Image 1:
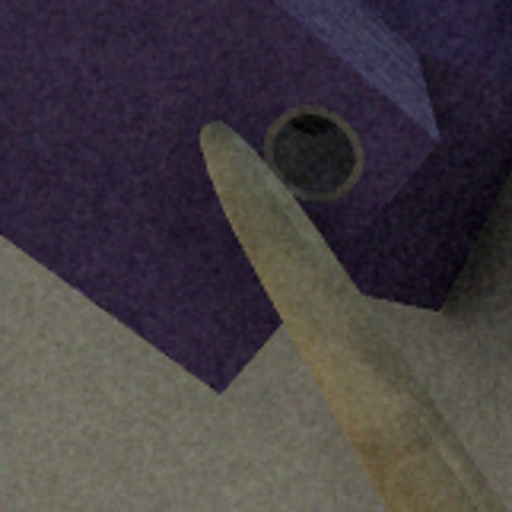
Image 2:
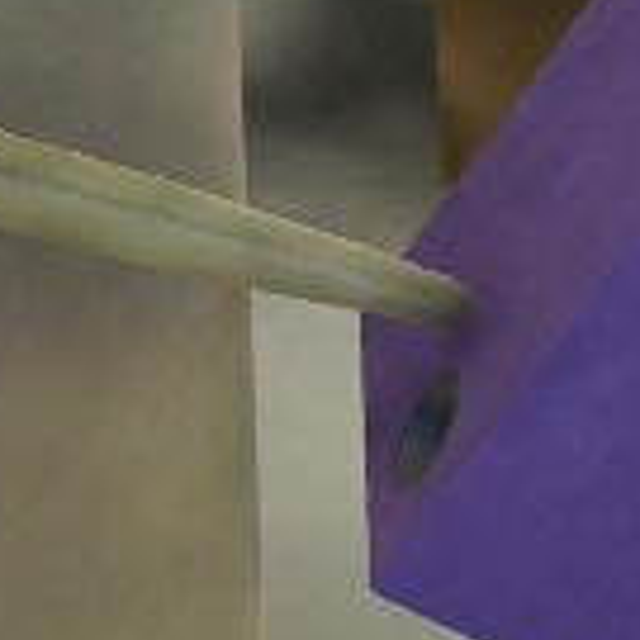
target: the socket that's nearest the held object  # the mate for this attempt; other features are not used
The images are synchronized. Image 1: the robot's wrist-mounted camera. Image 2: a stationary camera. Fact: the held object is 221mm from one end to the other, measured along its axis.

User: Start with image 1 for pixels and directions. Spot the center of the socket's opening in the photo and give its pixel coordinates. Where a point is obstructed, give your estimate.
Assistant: (314, 154)
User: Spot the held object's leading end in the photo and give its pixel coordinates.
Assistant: (216, 136)
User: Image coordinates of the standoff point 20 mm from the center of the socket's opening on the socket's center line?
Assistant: (316, 221)
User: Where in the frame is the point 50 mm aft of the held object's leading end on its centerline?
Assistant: (382, 407)
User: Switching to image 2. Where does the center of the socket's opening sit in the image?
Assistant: (426, 431)
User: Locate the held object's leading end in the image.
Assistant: (462, 306)
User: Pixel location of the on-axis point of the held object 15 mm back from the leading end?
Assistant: (171, 226)
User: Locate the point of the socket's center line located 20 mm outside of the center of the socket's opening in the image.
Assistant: (65, 255)
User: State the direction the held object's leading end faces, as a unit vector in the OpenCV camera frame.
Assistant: [0.88, 0.27, 0.38]
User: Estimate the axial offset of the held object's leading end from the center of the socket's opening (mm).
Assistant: 1.2 mm
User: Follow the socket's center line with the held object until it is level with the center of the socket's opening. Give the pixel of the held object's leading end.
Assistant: (482, 316)
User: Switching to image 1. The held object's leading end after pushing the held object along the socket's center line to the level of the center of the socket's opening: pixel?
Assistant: (216, 132)
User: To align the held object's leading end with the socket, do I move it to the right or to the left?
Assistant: right
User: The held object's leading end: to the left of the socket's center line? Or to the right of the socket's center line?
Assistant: left
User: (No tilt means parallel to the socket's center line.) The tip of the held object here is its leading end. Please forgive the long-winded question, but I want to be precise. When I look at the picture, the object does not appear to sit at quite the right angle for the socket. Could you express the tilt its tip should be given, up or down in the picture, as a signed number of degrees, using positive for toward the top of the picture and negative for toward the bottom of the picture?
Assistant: -5.5°
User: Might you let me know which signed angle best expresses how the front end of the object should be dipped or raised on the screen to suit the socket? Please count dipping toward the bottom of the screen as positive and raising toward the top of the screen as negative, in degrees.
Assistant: +5.5°
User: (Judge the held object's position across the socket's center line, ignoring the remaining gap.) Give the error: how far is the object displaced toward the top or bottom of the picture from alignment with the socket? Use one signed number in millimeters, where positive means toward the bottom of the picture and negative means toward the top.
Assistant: -1.9 mm
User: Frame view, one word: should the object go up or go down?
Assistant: down
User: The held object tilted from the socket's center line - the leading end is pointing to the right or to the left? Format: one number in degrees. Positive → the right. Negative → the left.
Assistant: -9.7
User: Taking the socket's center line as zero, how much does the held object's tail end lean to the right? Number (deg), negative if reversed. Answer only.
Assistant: 9.7
